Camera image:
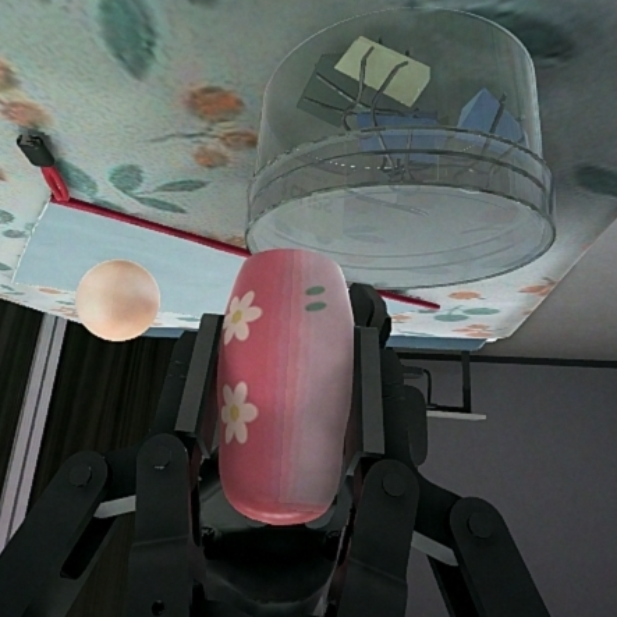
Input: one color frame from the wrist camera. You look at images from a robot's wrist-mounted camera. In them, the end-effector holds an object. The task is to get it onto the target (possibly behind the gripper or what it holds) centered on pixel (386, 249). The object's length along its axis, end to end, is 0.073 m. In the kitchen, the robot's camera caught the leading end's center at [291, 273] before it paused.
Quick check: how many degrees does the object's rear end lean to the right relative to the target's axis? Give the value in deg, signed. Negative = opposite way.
1
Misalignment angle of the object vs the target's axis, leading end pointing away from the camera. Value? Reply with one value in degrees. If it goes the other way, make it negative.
9
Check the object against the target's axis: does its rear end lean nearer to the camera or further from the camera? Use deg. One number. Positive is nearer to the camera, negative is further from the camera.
9
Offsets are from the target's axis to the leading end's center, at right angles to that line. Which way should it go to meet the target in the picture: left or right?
Right
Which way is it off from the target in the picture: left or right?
Left
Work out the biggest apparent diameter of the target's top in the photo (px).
314
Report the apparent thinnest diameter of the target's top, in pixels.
108
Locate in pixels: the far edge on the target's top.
[374, 287]
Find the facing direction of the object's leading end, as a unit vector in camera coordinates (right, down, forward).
[0.09, -0.91, 0.41]
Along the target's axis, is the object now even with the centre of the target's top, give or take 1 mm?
No
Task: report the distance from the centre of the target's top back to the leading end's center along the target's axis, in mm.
10.3
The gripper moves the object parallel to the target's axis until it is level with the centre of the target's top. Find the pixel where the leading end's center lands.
[293, 243]
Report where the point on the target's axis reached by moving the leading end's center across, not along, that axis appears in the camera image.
[386, 279]
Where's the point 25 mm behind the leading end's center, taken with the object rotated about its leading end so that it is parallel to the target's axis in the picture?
[285, 349]
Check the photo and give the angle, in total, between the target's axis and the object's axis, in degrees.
9
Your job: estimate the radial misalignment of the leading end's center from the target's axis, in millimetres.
30.6
